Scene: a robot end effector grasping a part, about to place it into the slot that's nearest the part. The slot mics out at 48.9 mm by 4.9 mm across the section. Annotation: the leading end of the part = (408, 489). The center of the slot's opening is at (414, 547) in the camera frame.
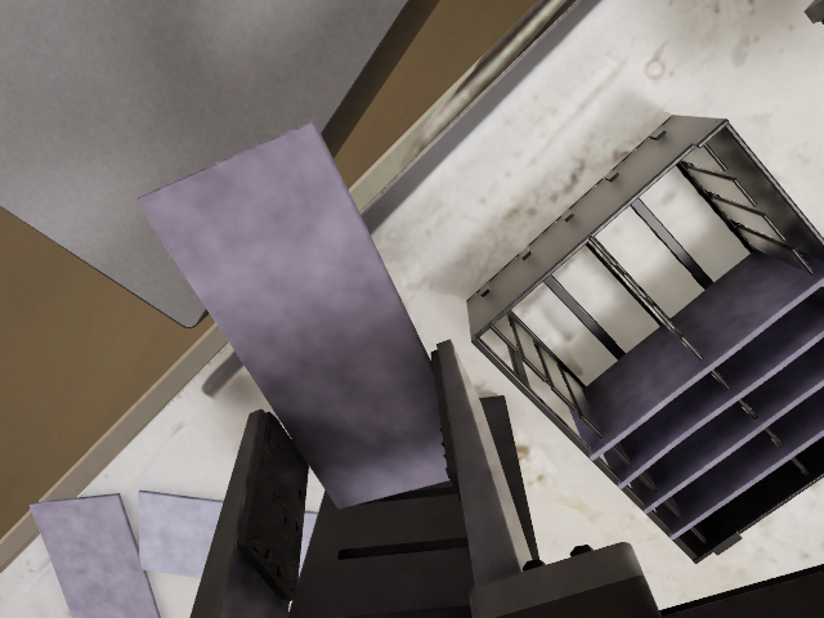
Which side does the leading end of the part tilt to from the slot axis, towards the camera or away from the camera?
away
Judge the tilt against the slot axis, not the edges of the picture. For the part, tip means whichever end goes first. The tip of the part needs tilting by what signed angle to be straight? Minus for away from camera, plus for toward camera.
+8°
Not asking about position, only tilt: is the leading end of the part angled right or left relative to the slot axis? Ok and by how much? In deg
right, 16°
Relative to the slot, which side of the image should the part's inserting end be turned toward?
Left
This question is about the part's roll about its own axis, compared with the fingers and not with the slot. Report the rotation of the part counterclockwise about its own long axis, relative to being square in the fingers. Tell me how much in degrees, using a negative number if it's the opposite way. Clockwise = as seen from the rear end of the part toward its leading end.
-6
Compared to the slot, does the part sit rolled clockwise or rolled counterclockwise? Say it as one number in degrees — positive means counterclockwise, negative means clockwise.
-5
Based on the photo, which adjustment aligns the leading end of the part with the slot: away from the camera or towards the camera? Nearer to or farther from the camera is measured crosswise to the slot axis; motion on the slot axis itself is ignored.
away
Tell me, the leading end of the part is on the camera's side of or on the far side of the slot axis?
camera's side
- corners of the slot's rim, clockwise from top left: (339, 549), (491, 534), (493, 545), (336, 560)
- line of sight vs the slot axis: 52°
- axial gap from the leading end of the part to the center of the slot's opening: 23.1 mm
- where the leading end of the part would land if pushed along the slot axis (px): (420, 553)
